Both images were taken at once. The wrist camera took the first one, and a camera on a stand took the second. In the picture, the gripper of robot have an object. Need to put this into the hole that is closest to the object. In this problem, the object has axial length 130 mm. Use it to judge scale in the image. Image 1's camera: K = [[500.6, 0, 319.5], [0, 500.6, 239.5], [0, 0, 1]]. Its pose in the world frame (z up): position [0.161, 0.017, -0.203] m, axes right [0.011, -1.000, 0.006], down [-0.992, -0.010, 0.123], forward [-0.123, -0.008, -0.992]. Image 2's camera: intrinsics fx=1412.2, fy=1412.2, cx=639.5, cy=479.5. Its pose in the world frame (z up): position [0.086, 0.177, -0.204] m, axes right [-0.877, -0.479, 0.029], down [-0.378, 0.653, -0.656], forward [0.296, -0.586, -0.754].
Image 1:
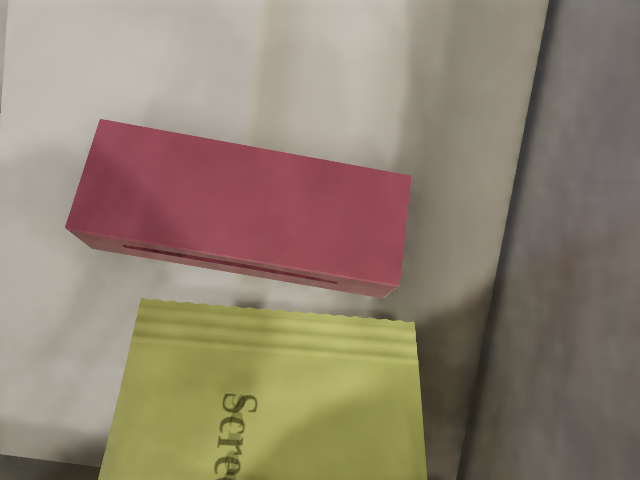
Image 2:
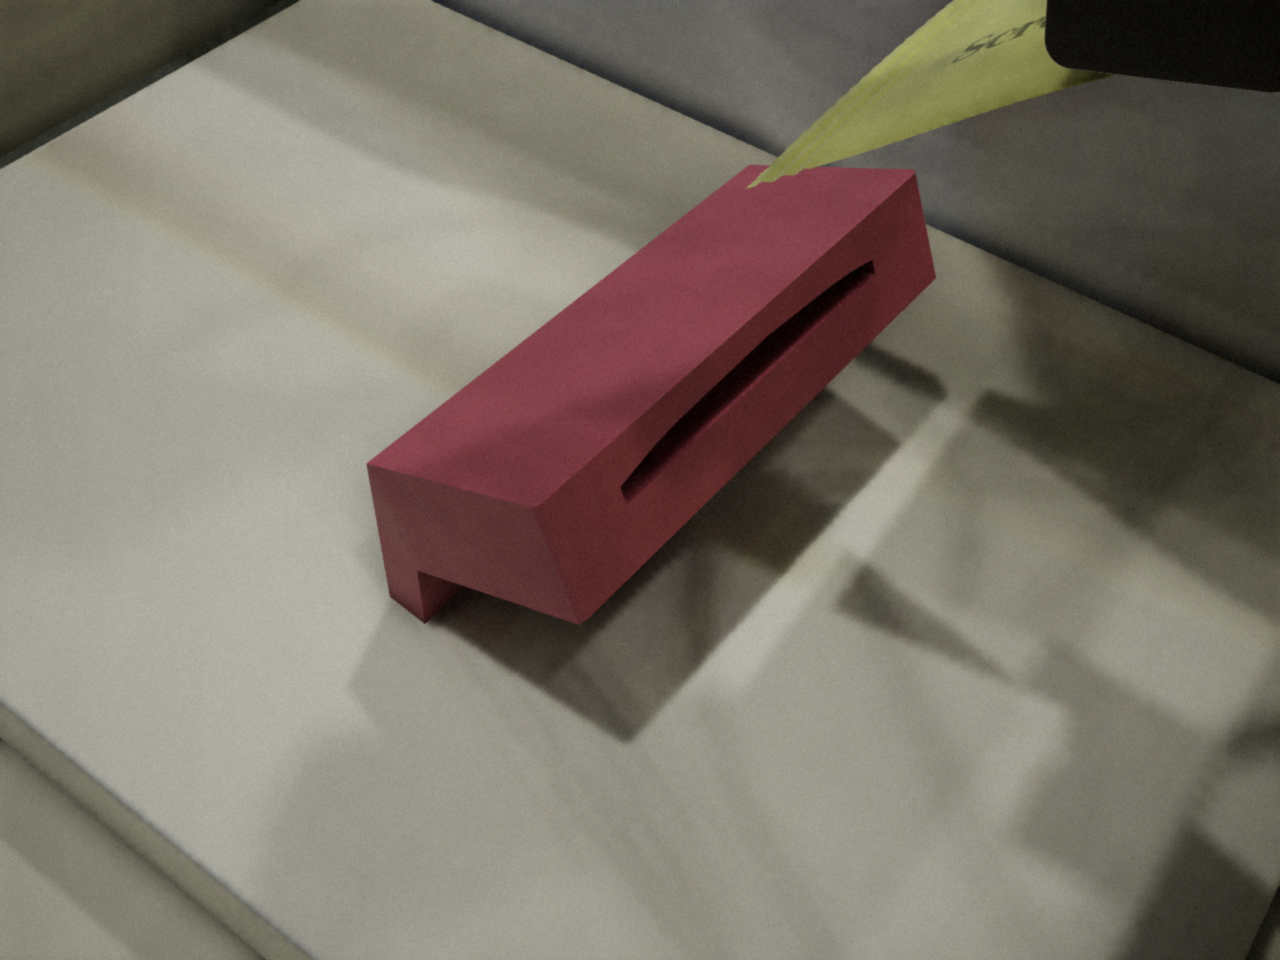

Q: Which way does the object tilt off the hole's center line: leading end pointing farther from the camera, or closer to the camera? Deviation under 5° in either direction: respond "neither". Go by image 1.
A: Farther
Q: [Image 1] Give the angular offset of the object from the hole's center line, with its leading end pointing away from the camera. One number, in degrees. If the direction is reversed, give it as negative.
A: 12.3
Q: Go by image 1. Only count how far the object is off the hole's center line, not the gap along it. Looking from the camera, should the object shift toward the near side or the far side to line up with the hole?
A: Far side
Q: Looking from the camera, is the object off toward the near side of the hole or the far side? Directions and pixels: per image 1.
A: Near side
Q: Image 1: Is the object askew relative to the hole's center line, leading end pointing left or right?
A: Left
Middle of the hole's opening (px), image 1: [231, 263]
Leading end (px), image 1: [280, 308]
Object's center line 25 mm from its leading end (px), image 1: [268, 435]
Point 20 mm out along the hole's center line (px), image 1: [216, 334]
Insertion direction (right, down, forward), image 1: [0.15, -0.94, 0.29]
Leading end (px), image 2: [860, 81]
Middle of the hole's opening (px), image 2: [756, 364]
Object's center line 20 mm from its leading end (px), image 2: [998, 40]
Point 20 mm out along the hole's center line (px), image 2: [876, 382]
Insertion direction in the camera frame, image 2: [-0.73, -0.17, 0.66]
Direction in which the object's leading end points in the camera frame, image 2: [-0.71, 0.05, 0.71]
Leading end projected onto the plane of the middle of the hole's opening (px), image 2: [764, 83]
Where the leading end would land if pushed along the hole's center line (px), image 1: [292, 239]
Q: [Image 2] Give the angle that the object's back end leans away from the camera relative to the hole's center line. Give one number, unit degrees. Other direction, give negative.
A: -2.1
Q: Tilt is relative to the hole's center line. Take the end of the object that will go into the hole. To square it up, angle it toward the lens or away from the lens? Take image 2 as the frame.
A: Toward the lens
